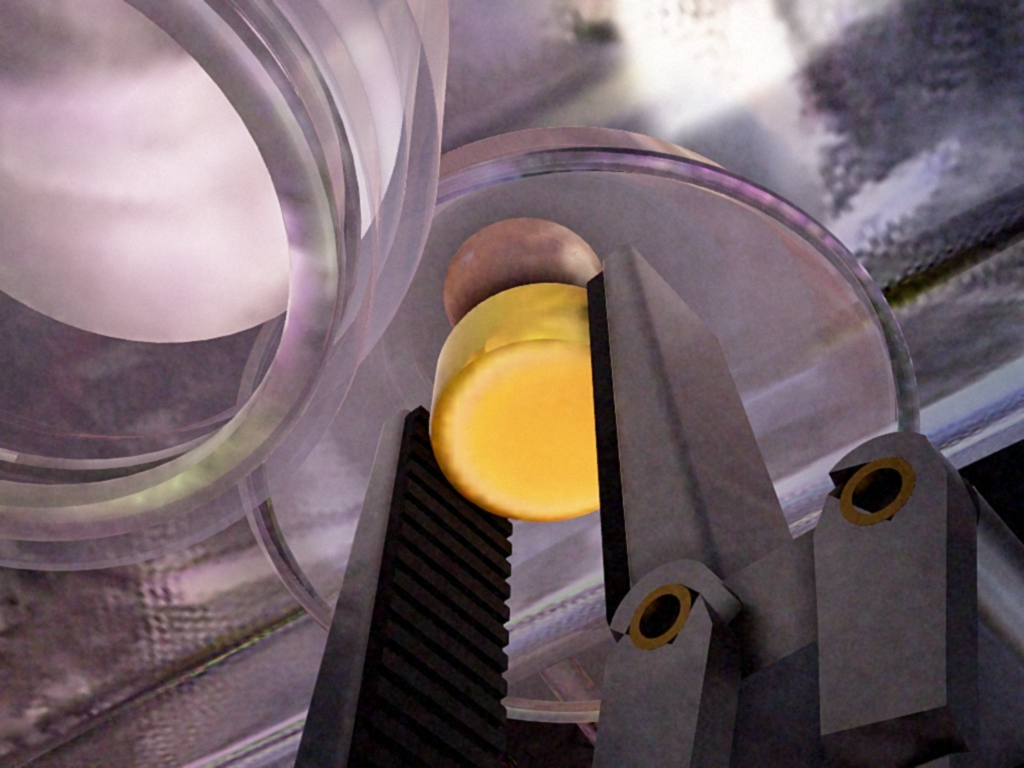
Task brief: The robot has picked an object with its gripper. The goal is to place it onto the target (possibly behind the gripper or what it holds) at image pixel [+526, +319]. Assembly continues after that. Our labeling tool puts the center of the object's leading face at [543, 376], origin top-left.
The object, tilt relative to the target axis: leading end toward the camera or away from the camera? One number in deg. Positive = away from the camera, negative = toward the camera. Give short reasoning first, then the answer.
If it were straight, the object would be seen about 29° from end-on
It's seen about 35° from end-on
Its rear end leans 35 - 29 = 6° away from the camera, so its leading end points toward the camera
So: -6
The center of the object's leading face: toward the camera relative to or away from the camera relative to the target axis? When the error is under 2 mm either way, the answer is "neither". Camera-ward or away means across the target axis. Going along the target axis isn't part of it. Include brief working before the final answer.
Leading end at [543, 376], target at [526, 319]
Gap along the axis ≈ 5.6 mm
Pushed straight on, it lands at [542, 358]
Its miss has a component of 40.6 px away from the camera
Scale that way ≈ 6.08 px/mm
Offset = 40.6 / 6.08 = 6.7 mm
So: away
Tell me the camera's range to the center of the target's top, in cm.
16.9 cm
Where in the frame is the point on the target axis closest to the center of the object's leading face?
[527, 336]
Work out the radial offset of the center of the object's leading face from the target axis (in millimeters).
7.0 mm
